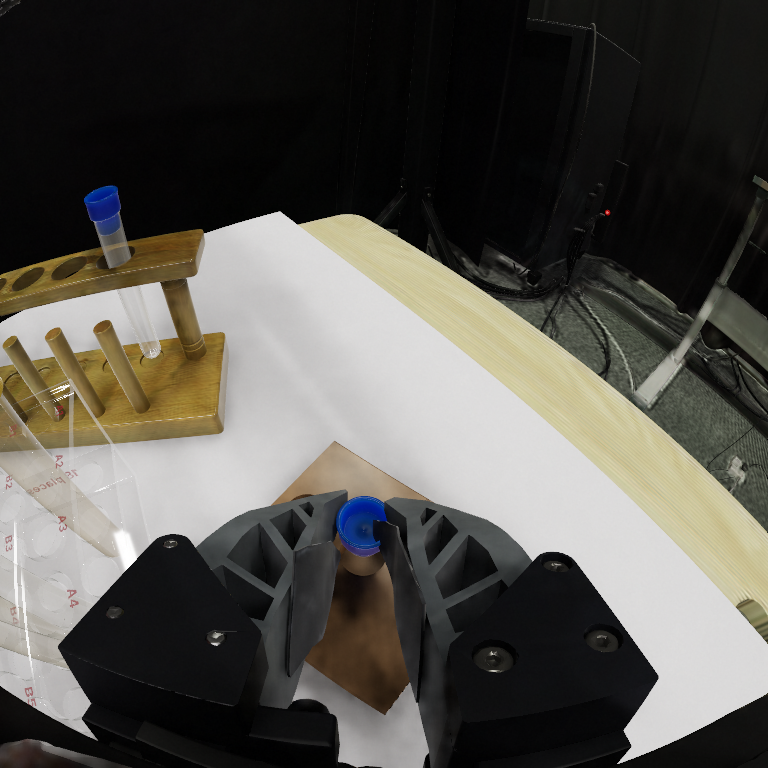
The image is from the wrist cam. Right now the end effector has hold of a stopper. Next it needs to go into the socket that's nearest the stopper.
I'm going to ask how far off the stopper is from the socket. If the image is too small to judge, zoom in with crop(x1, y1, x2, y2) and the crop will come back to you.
crop(310, 490, 420, 600)
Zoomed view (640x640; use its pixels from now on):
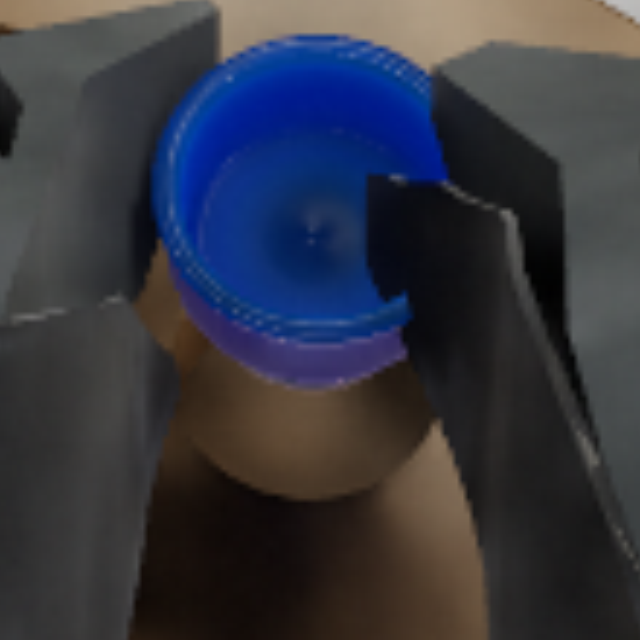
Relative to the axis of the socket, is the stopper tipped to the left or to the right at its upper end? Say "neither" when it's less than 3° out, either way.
neither
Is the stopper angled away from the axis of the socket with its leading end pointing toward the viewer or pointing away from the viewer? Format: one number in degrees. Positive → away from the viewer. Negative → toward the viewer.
4
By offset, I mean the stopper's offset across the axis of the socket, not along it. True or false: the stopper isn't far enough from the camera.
True
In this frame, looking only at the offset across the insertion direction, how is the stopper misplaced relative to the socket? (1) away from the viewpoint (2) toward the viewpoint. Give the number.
2
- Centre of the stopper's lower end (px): [311, 299]
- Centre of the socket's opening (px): [308, 369]
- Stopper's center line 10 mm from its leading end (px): [315, 244]
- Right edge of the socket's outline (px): [445, 377]
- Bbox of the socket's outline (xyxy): [170, 246, 445, 498]
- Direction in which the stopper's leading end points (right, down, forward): [-0.07, 0.64, 0.76]
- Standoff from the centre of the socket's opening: 15.2 mm
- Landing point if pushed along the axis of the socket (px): [306, 384]
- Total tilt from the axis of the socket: 4°
